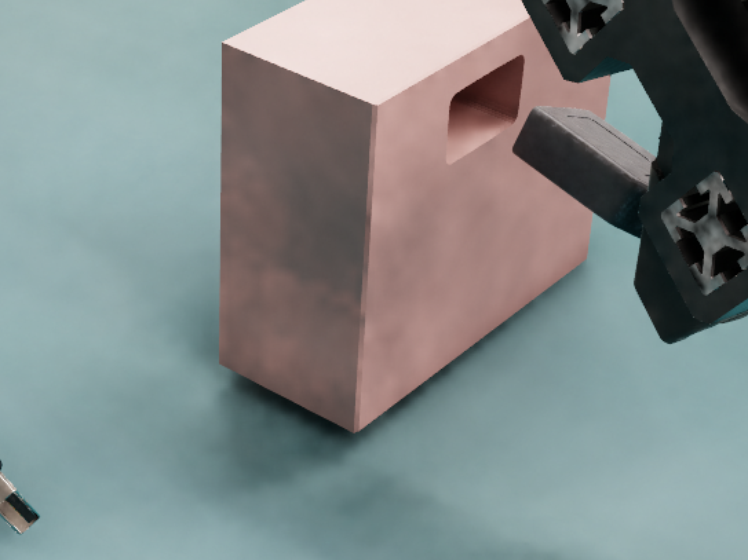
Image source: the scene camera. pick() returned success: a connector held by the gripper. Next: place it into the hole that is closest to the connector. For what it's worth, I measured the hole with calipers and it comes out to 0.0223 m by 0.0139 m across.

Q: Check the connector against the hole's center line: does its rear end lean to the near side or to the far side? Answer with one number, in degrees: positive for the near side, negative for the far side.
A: 4

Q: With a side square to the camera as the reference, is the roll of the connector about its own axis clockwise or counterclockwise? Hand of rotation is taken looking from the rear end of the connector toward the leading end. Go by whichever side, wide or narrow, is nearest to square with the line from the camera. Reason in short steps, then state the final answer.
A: Across its leading end, its midline runs from [536, 153] to [561, 105]
Square to the camera, that would run from [532, 152] to [565, 107]
So it's rolled about 17° counterclockwise
So: Counterclockwise

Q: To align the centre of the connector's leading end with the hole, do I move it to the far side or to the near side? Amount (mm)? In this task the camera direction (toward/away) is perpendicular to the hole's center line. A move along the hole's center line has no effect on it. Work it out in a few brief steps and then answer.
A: Leading end at [549, 129], hole at [485, 109]
Gap along the axis ≈ 14.2 mm
Pushed straight in, it lands at [479, 101]
Its miss has a component of 8.4 px to the near side
Scale that way ≈ 2.78 px/mm
Offset = 8.4 / 2.78 = 3.0 mm
So: 3.0 mm to the far side

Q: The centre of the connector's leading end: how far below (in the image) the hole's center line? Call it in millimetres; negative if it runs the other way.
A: -0.7

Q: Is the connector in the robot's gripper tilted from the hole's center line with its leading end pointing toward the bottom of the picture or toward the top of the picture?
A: Up

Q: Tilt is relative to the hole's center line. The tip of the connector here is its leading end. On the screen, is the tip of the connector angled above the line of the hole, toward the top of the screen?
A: Yes

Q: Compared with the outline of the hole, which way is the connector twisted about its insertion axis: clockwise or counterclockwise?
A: It's twisted clockwise.

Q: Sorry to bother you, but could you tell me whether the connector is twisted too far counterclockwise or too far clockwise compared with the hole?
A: Clockwise

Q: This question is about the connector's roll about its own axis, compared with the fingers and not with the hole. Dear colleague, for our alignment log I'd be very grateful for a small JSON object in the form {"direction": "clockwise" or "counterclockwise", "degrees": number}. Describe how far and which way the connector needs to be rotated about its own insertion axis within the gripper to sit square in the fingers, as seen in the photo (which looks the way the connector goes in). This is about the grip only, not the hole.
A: {"direction": "counterclockwise", "degrees": 18}

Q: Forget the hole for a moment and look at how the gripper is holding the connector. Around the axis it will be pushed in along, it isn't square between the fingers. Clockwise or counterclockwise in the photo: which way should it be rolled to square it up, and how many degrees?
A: counterclockwise, 18 degrees
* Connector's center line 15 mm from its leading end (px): [614, 176]
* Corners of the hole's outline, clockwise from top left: [450, 95], [525, 50], [518, 121], [444, 168]
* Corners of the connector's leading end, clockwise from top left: [532, 102], [590, 108], [565, 155], [506, 152]
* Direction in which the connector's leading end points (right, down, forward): [-0.66, -0.55, 0.51]
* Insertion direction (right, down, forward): [-0.80, -0.37, 0.48]
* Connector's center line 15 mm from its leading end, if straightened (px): [626, 160]
